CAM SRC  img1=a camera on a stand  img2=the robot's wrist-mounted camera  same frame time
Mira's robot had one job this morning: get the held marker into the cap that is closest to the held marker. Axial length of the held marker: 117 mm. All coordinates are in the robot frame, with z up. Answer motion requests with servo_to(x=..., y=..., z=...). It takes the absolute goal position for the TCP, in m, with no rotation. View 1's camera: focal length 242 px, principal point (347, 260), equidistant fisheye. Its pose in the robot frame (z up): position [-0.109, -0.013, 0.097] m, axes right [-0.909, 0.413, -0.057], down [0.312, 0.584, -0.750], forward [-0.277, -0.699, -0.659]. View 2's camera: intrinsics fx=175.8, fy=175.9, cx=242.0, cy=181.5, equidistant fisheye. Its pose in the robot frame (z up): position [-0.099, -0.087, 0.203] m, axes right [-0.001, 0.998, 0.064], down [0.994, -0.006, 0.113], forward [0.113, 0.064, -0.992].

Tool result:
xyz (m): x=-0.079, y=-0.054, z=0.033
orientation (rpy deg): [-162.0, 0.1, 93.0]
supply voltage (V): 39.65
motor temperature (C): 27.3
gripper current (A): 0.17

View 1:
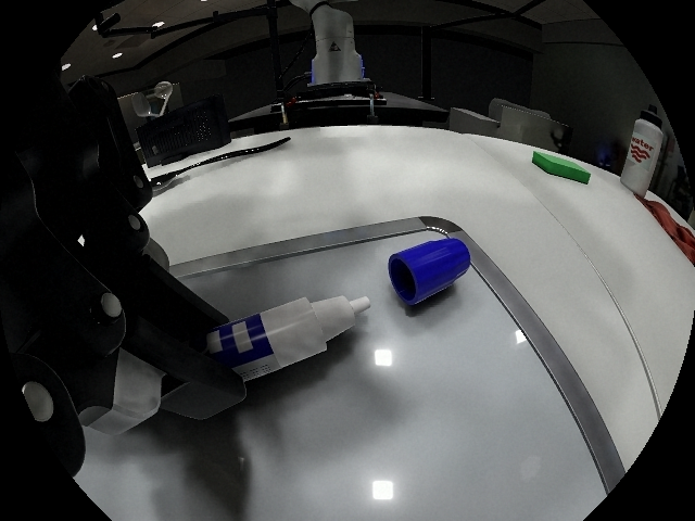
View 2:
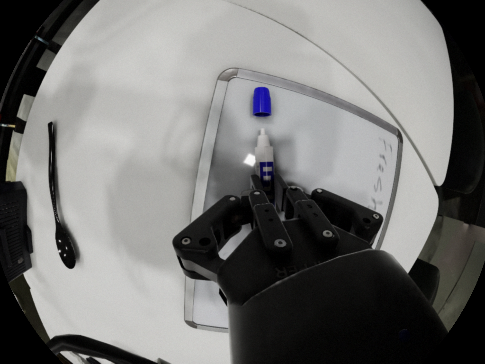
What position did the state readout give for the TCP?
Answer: x=-0.079, y=-0.054, z=0.033
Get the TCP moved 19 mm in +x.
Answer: servo_to(x=-0.060, y=-0.054, z=0.033)
